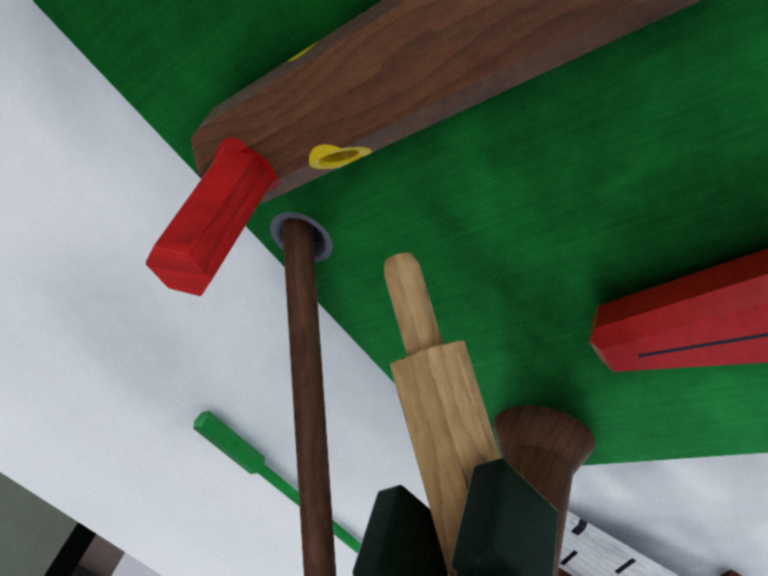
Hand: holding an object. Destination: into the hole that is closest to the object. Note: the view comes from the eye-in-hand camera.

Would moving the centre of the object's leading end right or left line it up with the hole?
Left

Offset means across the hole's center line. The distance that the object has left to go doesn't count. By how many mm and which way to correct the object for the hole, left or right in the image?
8 mm left

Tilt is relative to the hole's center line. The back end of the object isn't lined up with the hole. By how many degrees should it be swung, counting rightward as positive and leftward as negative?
-4°

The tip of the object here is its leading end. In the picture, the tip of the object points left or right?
left

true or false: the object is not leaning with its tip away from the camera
false

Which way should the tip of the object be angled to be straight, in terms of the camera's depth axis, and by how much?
Toward the camera, 9°
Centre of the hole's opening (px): (340, 157)
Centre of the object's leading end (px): (398, 257)
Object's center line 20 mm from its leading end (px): (423, 344)
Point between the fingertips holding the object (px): (465, 500)
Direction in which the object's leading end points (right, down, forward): [-0.27, -0.93, 0.25]
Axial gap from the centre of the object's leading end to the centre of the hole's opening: 24 mm
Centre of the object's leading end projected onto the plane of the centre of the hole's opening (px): (374, 150)
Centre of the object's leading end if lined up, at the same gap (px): (363, 264)
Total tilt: 10 degrees
